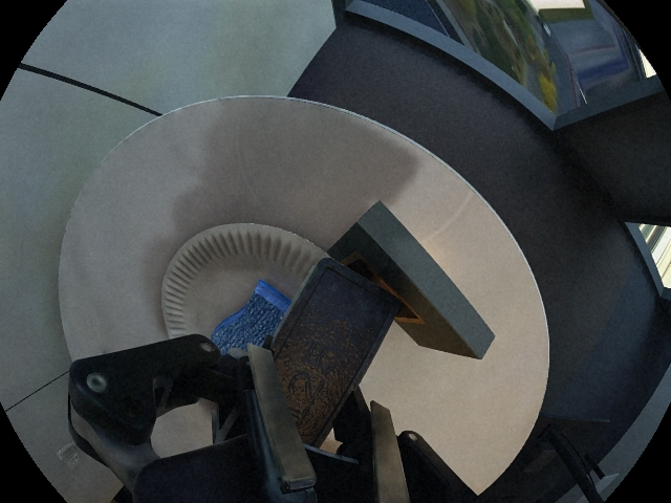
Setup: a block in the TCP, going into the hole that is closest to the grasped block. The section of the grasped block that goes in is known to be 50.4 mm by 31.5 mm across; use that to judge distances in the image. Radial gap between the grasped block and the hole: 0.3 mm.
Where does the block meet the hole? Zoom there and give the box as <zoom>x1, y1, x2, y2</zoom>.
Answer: <zoom>180, 140, 500, 460</zoom>
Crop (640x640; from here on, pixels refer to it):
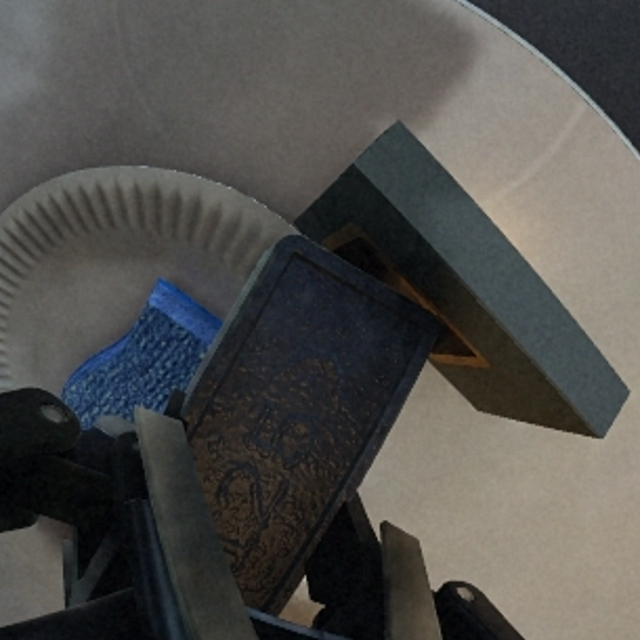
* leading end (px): (354, 278)
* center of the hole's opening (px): (400, 302)
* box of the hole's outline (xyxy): [330, 235, 478, 357]
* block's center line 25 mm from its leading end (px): (312, 355)
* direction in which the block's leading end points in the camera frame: [0.48, -0.84, 0.25]
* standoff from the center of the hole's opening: 8 mm
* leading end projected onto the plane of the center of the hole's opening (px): (372, 258)
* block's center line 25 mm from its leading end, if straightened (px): (294, 341)
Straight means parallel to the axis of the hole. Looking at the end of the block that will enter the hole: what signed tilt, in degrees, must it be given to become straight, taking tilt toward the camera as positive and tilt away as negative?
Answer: -5.6°
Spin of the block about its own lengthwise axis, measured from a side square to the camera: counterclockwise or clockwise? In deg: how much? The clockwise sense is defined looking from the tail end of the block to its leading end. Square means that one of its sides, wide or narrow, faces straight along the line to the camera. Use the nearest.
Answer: 13.8° clockwise
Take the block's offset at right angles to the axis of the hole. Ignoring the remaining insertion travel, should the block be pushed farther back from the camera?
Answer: Yes.
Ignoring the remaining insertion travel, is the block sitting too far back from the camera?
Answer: No.
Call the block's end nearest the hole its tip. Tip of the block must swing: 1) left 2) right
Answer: 2
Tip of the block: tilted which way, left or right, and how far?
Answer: 14.6° to the left
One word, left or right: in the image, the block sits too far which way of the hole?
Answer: left
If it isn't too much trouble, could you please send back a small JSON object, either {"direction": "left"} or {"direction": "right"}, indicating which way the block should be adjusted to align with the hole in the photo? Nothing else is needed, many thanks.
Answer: {"direction": "right"}
